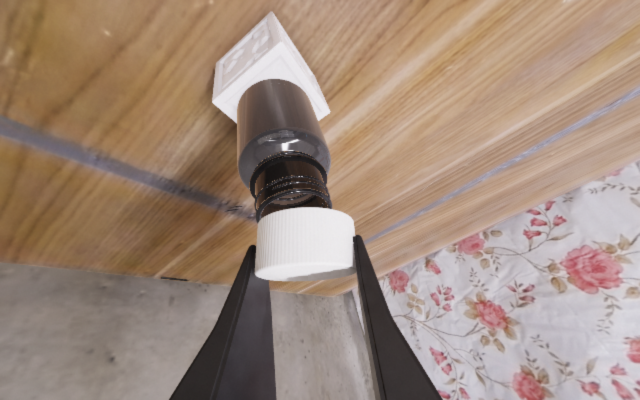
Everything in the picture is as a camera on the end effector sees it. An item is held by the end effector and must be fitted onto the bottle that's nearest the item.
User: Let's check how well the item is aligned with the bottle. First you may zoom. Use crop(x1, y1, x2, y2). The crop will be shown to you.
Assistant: crop(220, 140, 390, 310)
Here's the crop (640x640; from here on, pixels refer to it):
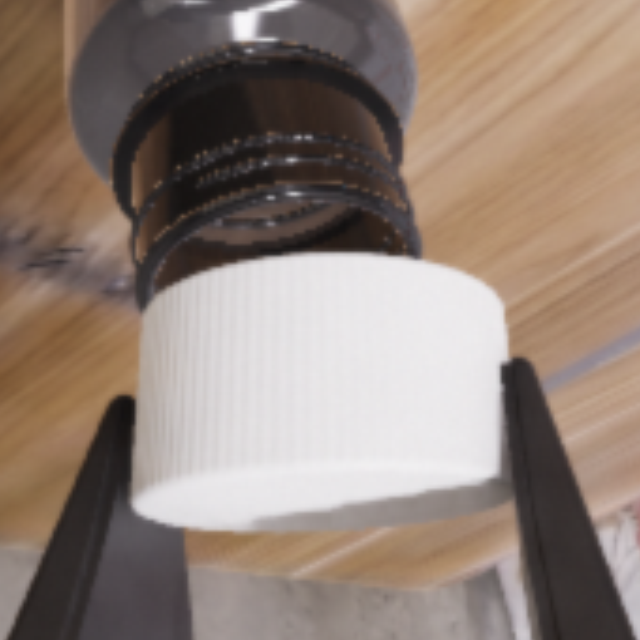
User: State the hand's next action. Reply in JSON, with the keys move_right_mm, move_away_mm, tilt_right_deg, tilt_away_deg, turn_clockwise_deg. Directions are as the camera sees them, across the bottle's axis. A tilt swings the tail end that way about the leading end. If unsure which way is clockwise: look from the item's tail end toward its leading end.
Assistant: {"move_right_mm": -3.5, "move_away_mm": 4.2, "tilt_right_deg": 10, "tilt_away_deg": -11, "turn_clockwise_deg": 0}
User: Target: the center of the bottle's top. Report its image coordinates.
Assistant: (284,287)
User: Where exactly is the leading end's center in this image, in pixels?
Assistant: (325,324)
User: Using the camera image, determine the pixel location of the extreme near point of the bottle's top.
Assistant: (263,195)
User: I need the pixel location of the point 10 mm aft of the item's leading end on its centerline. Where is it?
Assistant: (327,419)
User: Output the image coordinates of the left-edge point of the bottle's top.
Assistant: (138,318)
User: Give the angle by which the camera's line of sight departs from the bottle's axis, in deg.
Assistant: 56
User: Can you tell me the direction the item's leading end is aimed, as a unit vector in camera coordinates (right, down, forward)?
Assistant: [-0.05, -0.90, 0.44]
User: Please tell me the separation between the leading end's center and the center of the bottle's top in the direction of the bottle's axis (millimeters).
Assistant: 8.5
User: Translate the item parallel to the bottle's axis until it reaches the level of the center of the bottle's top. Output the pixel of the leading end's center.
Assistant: (311,260)
